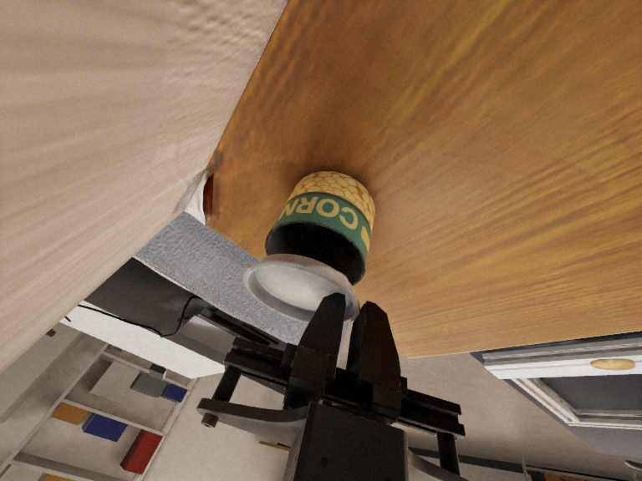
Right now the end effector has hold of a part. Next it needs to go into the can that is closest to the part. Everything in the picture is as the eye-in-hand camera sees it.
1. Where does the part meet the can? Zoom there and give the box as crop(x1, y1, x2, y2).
crop(230, 170, 400, 340)
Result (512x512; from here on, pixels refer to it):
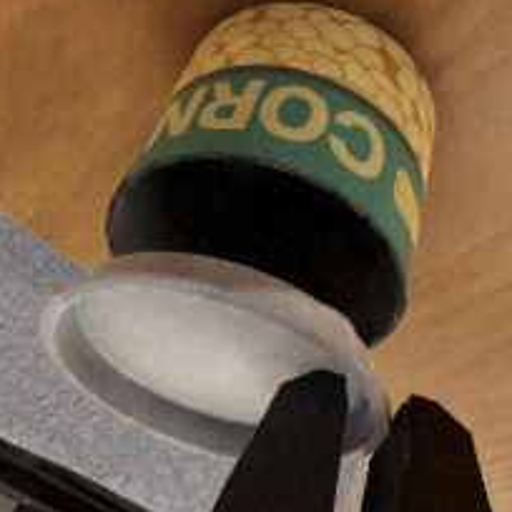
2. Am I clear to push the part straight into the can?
No. Swing the part's tail end 4 degrees to the near side, pivoting on its leading end. Then push it straight in.
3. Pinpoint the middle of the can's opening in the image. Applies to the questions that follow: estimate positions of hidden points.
(251, 272)
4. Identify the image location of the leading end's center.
(222, 348)
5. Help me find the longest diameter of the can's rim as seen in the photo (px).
300 px
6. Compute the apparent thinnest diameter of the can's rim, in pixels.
184 px
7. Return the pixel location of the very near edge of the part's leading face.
(251, 266)
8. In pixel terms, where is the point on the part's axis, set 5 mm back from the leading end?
(214, 371)
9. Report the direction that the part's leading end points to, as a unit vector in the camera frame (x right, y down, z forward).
[0.25, -0.75, 0.62]
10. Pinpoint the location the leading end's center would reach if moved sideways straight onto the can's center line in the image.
(223, 349)
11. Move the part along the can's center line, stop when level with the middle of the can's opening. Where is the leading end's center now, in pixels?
(250, 271)
